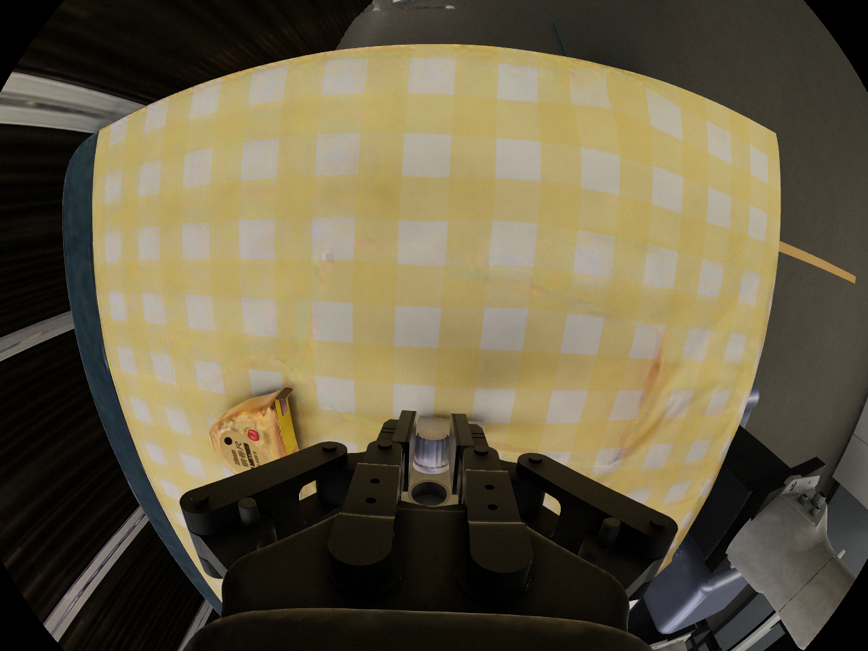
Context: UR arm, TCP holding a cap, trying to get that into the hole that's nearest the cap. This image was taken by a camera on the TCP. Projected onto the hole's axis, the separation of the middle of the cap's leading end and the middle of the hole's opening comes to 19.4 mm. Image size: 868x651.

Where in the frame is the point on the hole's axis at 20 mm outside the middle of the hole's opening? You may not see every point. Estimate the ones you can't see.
[430, 464]
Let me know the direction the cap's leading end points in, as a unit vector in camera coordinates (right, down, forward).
[-0.05, 1.00, 0.05]
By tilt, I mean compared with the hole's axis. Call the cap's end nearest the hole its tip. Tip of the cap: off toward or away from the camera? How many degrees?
Toward, 13°
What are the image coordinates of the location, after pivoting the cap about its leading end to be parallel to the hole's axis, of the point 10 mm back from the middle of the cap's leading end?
[431, 449]
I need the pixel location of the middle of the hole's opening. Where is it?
[429, 493]
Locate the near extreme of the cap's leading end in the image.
[430, 474]
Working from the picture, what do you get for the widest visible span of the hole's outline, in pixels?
36
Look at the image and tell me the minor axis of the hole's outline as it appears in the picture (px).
24
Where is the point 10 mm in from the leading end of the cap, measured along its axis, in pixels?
[432, 446]
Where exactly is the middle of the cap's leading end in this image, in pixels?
[431, 465]
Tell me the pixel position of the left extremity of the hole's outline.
[411, 492]
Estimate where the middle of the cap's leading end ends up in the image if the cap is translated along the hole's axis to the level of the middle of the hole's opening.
[429, 494]
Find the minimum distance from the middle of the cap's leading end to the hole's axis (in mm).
0.5
